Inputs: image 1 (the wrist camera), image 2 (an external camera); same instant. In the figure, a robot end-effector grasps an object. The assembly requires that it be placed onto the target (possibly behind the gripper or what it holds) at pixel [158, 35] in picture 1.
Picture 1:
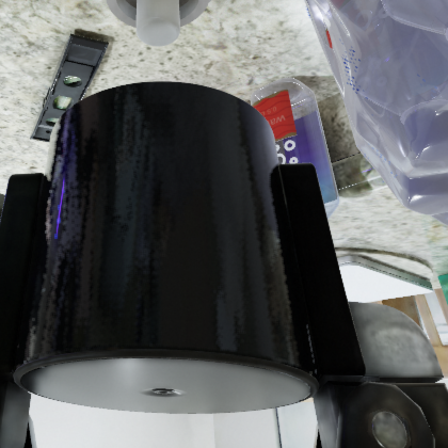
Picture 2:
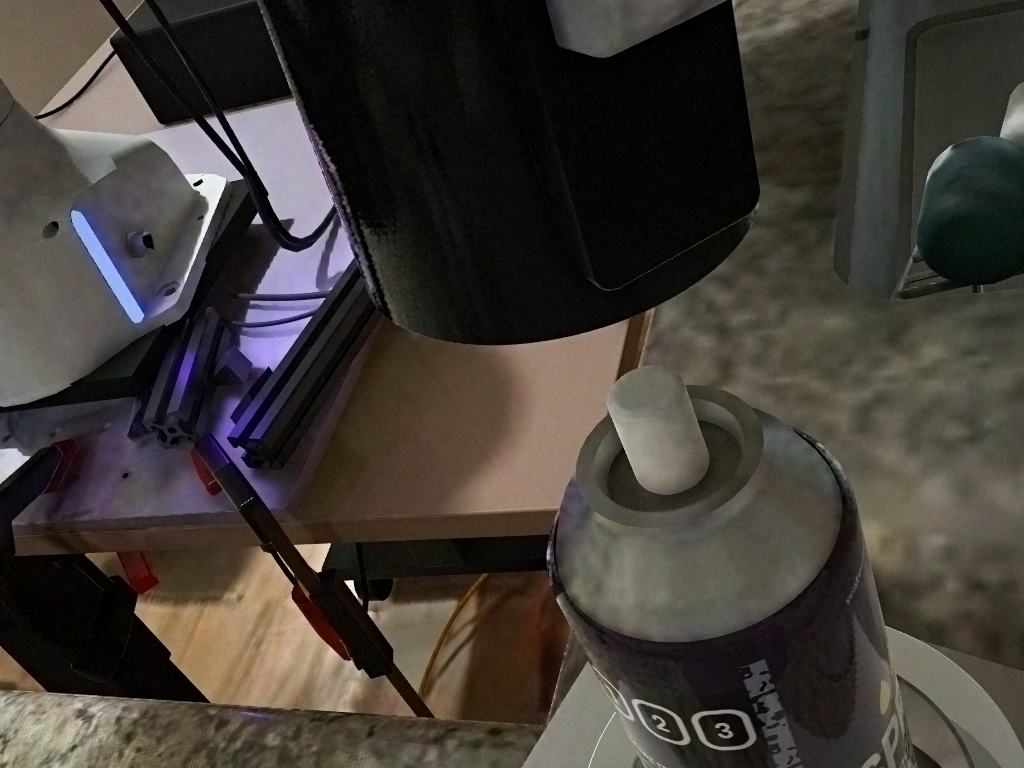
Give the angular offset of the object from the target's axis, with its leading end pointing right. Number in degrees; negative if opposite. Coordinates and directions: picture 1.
0
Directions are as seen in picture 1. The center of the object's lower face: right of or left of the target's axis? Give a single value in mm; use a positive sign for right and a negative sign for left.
0.3
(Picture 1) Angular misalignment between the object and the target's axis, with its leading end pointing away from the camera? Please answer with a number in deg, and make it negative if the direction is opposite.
6
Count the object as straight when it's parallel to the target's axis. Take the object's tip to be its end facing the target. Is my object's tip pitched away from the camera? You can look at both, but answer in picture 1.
Yes.
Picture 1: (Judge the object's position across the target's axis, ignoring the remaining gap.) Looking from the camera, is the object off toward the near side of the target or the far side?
Far side
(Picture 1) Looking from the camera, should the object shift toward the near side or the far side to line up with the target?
Near side
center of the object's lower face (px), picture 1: (160, 152)
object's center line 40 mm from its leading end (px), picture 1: (162, 342)
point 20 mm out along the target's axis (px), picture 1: (158, 97)
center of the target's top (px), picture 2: (643, 389)
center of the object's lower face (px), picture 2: (556, 222)
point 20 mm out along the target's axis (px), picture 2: (604, 286)
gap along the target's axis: 33.2 mm
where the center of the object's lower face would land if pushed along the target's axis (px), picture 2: (626, 401)
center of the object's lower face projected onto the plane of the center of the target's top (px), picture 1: (159, 42)
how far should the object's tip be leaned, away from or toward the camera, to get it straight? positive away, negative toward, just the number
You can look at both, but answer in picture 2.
+2°
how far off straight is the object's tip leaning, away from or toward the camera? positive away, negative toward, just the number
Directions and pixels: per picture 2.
-2°
